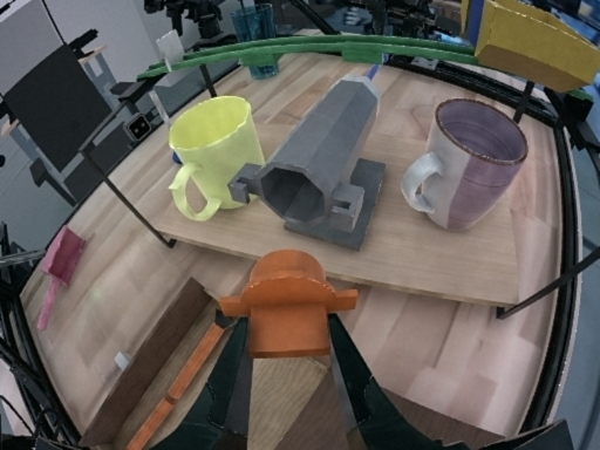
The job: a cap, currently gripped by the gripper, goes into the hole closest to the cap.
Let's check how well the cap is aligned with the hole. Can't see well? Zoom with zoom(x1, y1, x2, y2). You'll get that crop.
zoom(140, 110, 460, 430)
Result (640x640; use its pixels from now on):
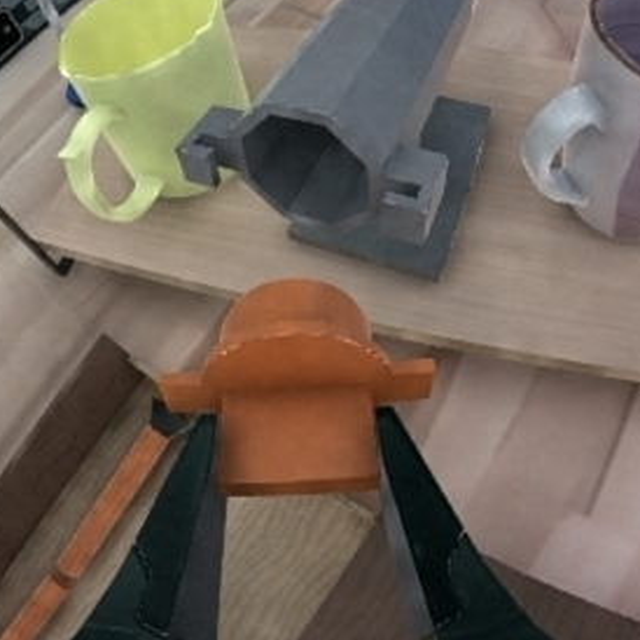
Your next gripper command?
Swing the cap's tail end 20° to the left and 21° away from the viewer, pivoting on its leading end. Shift the cap 18.6 mm to the left and 6.8 mm toward the viewer. Then guide it straight in.
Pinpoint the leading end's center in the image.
(295, 326)
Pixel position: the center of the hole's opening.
(304, 173)
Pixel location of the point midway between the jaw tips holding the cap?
(297, 422)
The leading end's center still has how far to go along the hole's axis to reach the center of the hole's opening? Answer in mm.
40.5 mm
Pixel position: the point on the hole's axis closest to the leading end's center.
(237, 280)
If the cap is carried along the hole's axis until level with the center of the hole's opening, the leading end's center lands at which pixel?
(351, 216)
